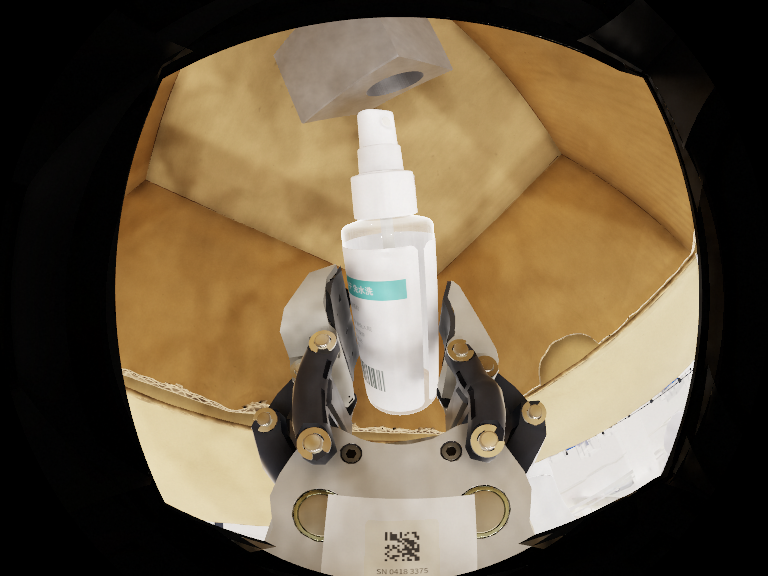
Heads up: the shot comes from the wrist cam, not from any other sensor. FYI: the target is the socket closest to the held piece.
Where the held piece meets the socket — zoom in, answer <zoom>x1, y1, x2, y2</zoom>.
<zoom>190, 0, 510, 320</zoom>
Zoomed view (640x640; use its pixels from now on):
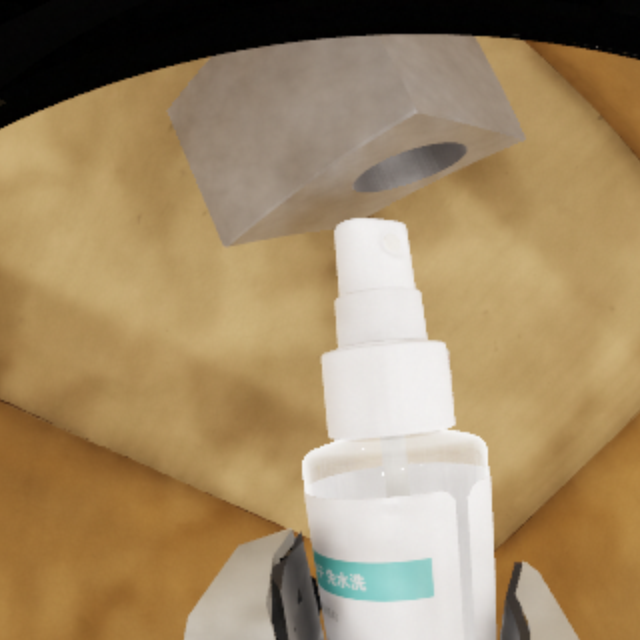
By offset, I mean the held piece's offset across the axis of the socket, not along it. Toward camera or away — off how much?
9.4 mm toward the camera.
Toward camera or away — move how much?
9.4 mm away from the camera.
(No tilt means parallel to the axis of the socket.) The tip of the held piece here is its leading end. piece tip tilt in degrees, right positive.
14.5
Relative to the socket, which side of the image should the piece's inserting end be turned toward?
Left
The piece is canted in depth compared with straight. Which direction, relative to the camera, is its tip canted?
Away from the camera
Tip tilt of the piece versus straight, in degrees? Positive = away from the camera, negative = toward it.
+6.9°
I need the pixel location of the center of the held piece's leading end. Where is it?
(369, 225)
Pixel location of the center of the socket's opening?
(410, 168)
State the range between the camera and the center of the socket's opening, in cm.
13.0 cm
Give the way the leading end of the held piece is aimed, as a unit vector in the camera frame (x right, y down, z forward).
[-0.10, -0.93, -0.34]
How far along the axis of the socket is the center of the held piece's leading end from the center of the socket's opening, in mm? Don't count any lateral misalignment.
11.7 mm
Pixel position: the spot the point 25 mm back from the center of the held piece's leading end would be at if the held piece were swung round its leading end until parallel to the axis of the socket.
(413, 331)
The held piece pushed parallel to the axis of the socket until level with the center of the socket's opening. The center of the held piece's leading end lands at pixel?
(349, 178)
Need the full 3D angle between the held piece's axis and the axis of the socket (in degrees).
16.0
